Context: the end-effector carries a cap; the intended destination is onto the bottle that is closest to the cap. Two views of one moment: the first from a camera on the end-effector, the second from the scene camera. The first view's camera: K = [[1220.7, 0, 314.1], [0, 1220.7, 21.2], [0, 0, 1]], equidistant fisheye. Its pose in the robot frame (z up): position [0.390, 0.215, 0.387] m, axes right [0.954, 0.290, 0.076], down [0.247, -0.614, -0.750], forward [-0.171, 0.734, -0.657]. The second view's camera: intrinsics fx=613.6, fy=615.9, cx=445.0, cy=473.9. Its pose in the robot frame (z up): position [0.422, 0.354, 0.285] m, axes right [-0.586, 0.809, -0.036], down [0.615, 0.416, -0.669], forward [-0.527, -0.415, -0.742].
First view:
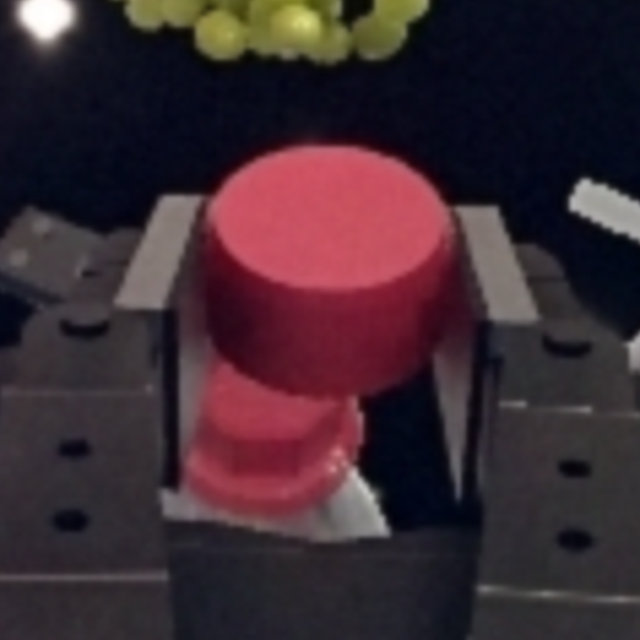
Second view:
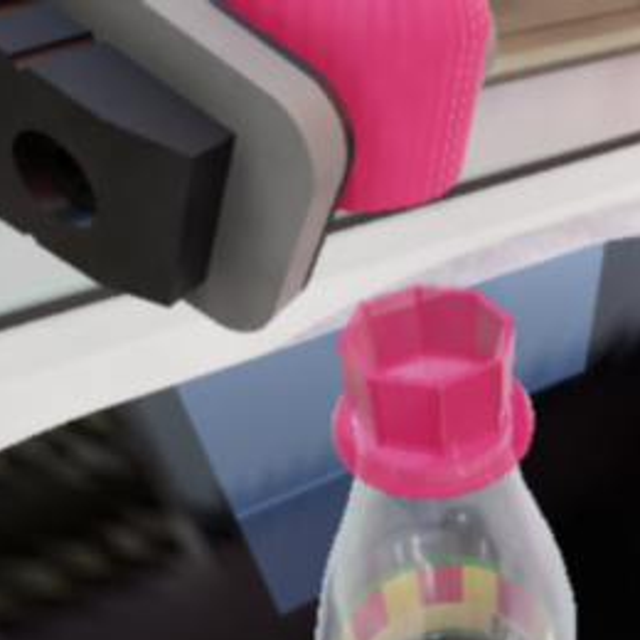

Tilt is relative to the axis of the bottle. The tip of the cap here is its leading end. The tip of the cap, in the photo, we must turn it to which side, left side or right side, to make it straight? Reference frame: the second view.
right
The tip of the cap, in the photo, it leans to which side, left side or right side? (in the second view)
left
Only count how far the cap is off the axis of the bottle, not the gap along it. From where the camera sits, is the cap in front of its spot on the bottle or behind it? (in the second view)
in front
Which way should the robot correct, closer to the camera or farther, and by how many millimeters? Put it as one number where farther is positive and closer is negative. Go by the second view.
+3 mm
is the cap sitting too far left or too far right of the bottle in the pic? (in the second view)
too far left
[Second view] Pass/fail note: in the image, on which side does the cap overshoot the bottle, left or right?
Left
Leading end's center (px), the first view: (325, 311)
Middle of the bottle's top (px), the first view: (264, 369)
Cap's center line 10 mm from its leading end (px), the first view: (327, 251)
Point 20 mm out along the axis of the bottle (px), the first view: (271, 290)
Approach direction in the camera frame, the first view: [-0.08, 0.75, 0.66]
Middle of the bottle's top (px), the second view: (426, 330)
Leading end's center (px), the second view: (319, 138)
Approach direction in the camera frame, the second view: [0.04, 0.67, 0.74]
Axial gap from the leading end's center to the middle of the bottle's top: 26 mm
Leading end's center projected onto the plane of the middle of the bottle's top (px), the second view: (356, 349)
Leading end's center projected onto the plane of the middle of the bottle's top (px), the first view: (309, 417)
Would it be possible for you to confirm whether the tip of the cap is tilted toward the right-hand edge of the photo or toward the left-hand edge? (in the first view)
It is tilted toward the right-hand edge.
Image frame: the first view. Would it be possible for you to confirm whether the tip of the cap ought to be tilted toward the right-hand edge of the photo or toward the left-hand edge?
It ought to be tilted toward the left-hand edge.
